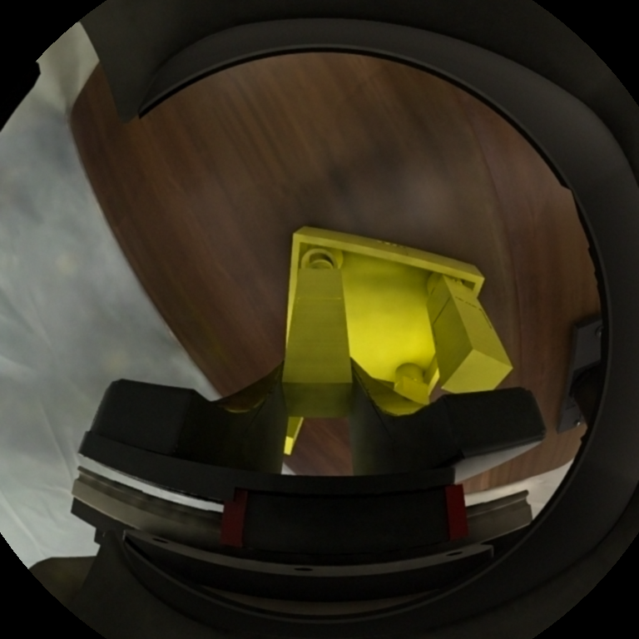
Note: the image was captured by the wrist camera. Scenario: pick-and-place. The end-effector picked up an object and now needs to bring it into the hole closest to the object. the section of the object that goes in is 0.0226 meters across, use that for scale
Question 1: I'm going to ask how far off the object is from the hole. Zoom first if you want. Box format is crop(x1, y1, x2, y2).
crop(260, 230, 360, 330)
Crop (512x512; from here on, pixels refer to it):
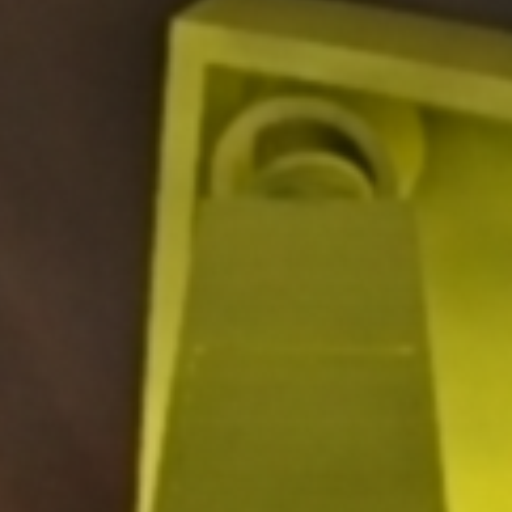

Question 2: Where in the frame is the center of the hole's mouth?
(303, 188)

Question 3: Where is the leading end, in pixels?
(310, 203)

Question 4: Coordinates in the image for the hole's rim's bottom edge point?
(303, 257)

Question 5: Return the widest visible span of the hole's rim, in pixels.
150

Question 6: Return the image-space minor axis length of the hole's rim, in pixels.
135

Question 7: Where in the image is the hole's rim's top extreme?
(303, 116)

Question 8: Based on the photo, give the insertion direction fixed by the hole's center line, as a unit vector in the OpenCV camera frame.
[0.24, -0.51, 0.82]

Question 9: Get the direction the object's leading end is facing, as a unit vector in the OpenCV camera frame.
[0.01, -0.63, 0.77]

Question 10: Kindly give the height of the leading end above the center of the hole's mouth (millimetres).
5.6

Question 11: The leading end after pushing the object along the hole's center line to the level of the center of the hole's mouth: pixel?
(318, 191)

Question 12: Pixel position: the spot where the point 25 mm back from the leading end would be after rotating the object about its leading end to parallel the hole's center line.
(269, 263)

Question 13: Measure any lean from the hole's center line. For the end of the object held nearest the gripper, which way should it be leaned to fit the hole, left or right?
left

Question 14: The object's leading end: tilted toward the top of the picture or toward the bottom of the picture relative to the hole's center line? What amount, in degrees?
7 deg up

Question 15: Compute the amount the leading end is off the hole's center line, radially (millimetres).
2.6
